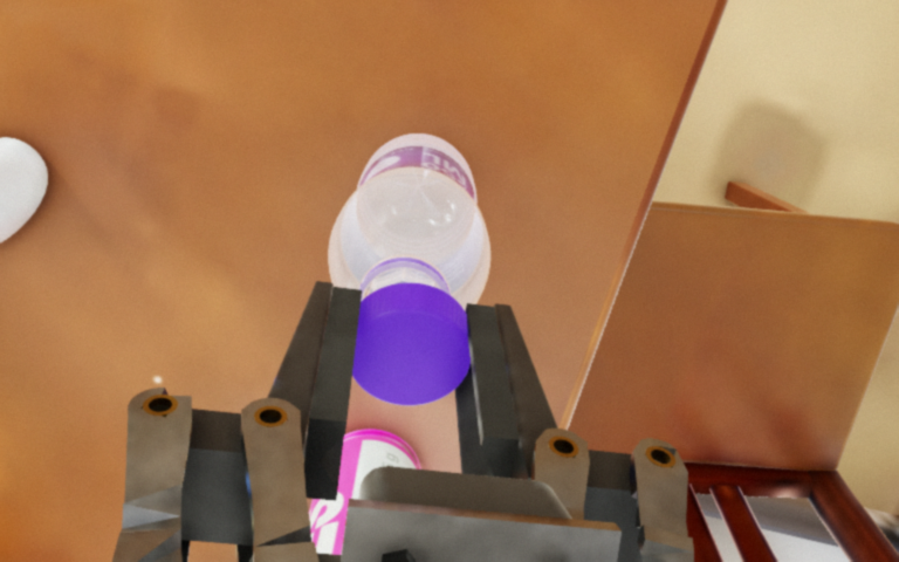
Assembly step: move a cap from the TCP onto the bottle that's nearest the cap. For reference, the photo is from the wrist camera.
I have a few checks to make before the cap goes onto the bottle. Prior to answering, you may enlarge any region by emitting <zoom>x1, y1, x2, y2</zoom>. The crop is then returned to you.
<zoom>260, 140, 570, 450</zoom>
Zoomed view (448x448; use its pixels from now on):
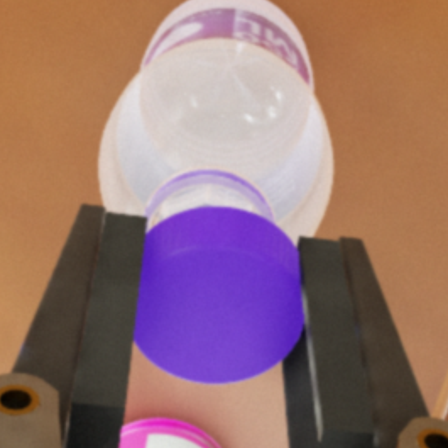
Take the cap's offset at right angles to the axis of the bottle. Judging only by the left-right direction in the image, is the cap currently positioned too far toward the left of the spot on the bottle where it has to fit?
No
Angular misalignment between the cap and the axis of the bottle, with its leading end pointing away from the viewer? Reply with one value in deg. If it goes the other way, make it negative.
-14.9
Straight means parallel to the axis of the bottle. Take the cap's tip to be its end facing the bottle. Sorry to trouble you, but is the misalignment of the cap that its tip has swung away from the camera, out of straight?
No
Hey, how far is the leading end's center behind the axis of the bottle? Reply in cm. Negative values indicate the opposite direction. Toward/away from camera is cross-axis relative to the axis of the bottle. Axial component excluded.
-0.86
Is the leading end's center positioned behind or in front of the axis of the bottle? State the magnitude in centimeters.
In front, 0.86 cm
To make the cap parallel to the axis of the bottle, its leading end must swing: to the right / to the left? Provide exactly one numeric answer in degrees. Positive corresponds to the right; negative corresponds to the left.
2.6
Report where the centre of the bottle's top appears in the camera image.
x=205, y=257
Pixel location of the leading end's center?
x=216, y=279
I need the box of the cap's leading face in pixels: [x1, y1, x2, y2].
[127, 205, 303, 347]
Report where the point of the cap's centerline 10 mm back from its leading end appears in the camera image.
x=215, y=313
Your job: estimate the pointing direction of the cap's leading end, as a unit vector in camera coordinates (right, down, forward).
[-0.03, -0.54, 0.84]
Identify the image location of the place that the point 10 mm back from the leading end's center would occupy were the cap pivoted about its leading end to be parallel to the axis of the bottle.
x=214, y=300
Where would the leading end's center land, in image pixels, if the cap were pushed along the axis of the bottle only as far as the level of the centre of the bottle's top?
x=221, y=221
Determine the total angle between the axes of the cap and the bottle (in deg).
15.1 deg
